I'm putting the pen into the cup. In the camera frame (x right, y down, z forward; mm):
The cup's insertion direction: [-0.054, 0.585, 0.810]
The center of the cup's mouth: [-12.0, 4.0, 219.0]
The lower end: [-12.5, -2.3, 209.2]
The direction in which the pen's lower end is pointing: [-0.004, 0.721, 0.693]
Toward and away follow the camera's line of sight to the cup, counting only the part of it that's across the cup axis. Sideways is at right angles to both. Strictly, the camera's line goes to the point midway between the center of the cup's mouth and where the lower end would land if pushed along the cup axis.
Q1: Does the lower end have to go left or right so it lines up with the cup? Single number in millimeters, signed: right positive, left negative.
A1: 1.2
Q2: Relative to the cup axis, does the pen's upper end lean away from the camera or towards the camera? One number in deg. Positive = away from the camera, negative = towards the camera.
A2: 10
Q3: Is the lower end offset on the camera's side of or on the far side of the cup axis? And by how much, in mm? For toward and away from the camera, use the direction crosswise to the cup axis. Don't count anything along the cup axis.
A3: camera's side, 0.6 mm
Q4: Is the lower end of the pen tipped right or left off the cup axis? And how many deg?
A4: right, 3 degrees
